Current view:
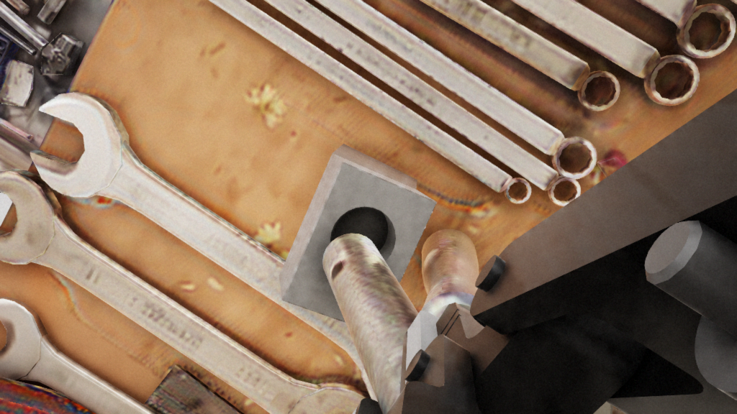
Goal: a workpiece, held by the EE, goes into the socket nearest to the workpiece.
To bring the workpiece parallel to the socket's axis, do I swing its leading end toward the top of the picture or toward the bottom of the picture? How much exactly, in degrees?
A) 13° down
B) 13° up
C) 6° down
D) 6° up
C

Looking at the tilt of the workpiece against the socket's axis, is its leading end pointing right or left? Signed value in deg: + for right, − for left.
-2

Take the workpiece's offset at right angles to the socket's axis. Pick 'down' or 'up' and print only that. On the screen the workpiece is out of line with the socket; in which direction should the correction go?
up

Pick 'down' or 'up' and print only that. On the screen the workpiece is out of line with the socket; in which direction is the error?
down

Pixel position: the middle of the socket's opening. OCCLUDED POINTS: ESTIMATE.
(363, 239)

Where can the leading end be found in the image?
(350, 260)

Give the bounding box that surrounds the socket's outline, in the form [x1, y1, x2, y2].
[330, 206, 395, 271]

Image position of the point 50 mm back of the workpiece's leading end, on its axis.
(387, 330)

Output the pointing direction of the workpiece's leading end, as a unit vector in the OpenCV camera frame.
[-0.22, -0.29, 0.93]

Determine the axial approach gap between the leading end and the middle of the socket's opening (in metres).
0.0052 m

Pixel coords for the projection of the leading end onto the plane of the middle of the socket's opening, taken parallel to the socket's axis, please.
(348, 255)

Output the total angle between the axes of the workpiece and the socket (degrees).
6°
